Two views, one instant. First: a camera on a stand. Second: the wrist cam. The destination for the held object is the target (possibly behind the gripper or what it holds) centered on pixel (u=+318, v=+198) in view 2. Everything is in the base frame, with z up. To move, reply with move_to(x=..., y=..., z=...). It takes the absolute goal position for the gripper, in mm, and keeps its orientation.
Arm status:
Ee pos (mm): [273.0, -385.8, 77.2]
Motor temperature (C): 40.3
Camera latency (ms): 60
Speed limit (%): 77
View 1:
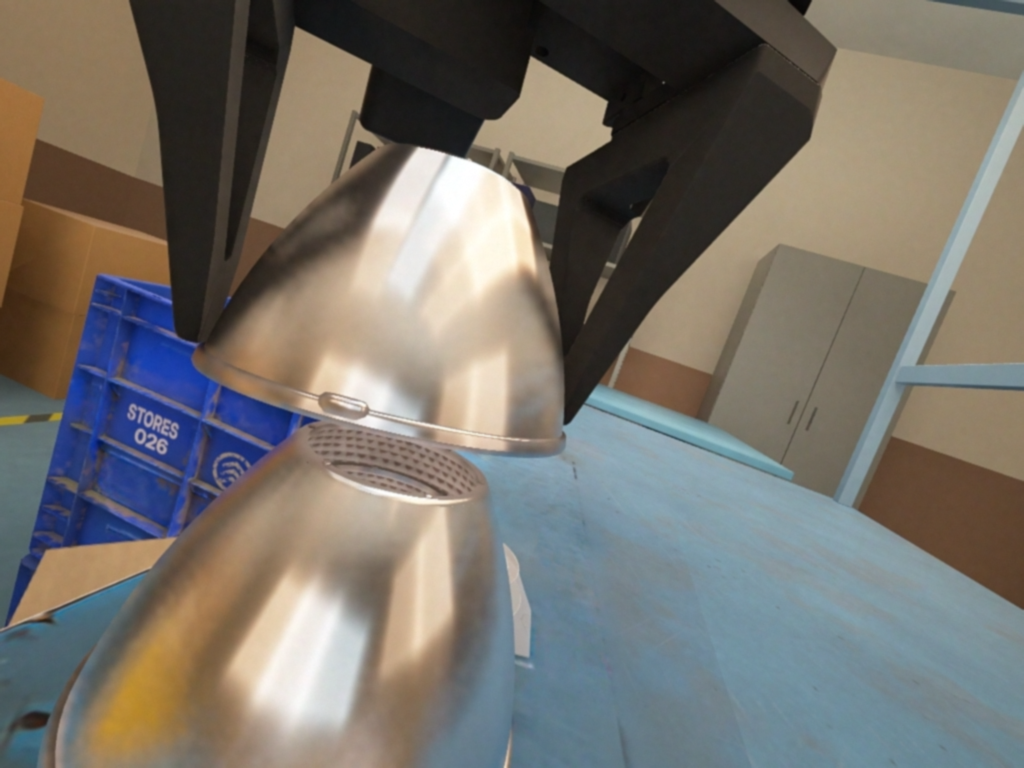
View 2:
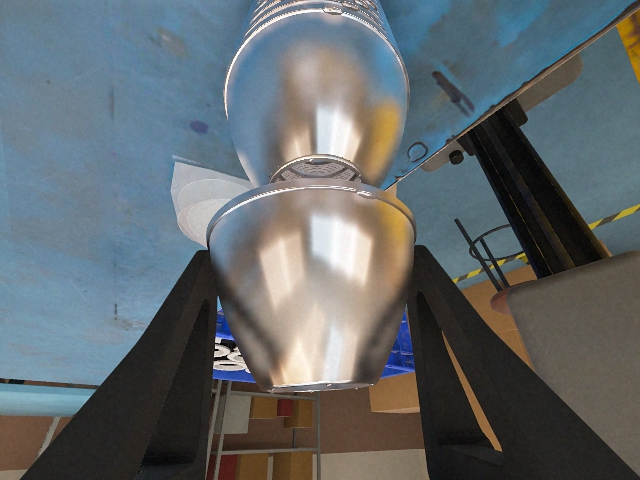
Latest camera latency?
60 ms

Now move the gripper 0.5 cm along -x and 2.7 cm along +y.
move_to(x=268.0, y=-358.8, z=77.2)

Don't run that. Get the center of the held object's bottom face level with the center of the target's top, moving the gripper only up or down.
move_to(x=273.0, y=-385.8, z=72.6)
